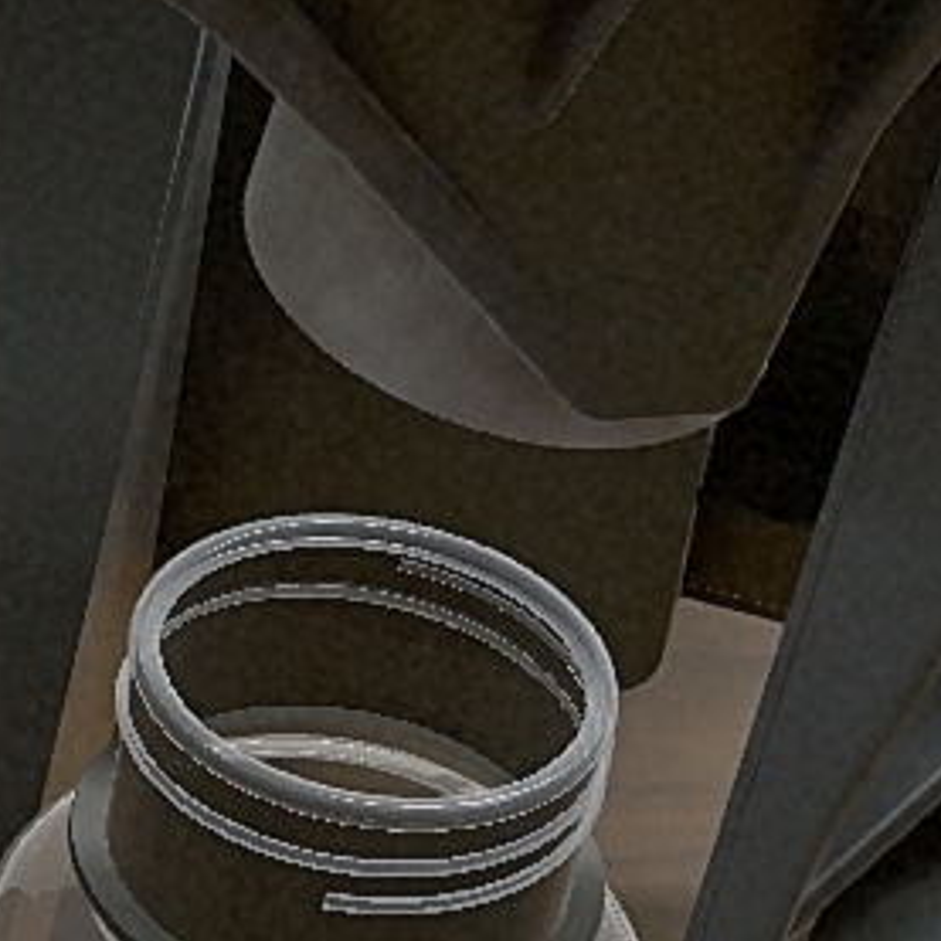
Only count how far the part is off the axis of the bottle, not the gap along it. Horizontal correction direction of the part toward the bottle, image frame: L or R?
L

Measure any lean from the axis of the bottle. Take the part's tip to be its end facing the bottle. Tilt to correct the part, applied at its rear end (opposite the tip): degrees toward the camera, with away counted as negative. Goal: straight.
-2°

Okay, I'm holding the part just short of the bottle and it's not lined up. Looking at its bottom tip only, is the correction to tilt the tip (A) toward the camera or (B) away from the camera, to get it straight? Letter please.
A

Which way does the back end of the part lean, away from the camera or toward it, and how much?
Toward the camera, 2 degrees.

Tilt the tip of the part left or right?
Right

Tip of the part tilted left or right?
Left

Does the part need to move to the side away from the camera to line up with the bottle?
No
